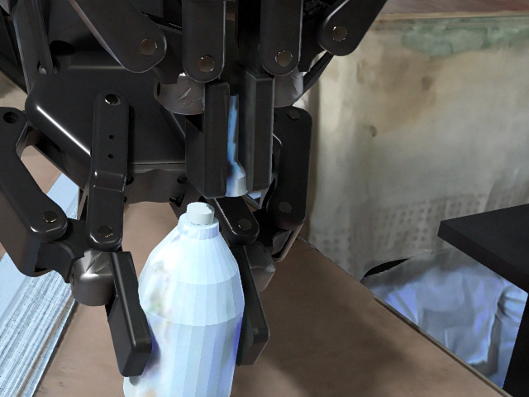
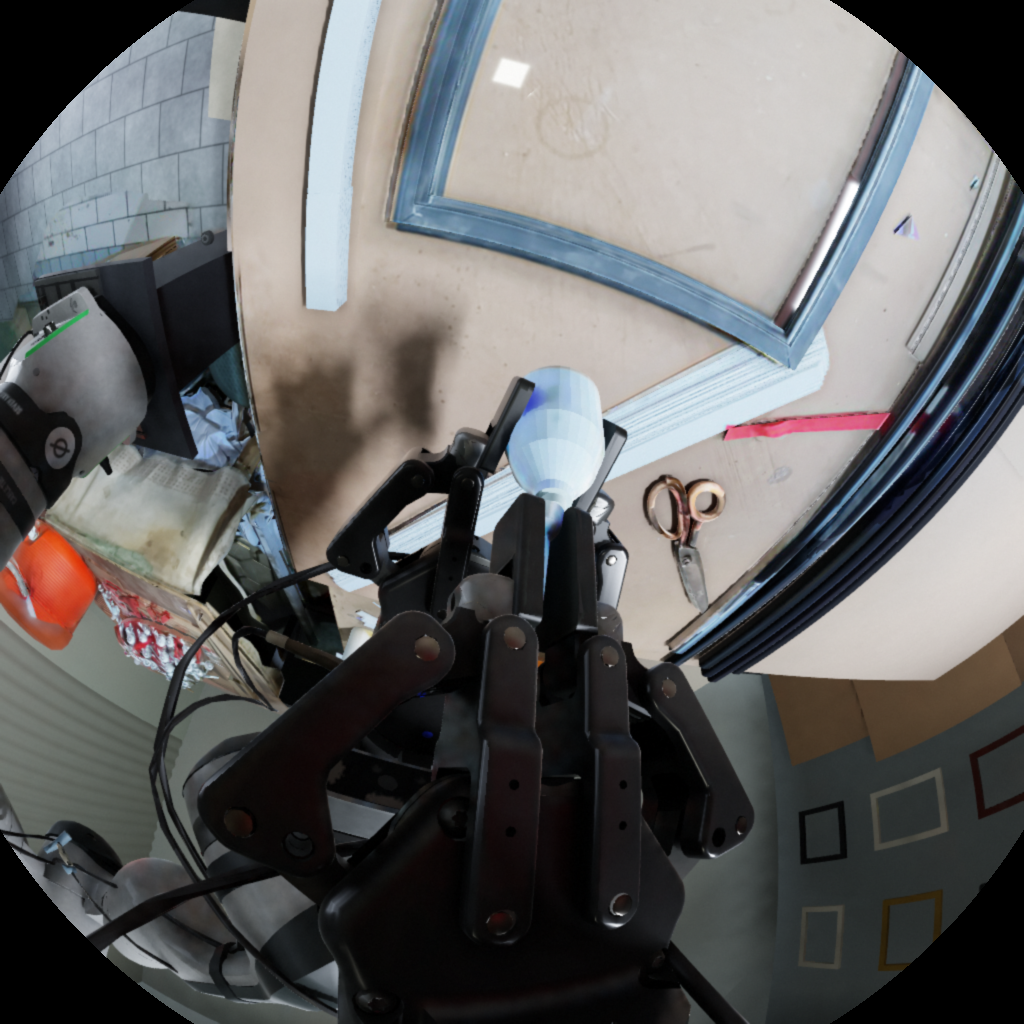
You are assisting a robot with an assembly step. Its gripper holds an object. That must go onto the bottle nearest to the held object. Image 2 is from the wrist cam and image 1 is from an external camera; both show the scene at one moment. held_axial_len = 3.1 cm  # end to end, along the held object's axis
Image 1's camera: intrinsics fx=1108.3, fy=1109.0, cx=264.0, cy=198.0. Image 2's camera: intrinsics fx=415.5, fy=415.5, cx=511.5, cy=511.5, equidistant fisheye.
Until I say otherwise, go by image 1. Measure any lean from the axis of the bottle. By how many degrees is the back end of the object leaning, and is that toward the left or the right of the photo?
4°, toward the left.
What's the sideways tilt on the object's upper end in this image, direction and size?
Left, 4°
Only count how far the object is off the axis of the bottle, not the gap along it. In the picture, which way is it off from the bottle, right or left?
right
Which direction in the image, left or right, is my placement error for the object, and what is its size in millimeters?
Right, 8 mm
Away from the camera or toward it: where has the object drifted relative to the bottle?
Toward it
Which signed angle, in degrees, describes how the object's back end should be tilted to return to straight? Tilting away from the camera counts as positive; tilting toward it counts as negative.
-2°
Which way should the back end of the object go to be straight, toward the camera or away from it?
Toward the camera, by 2°.
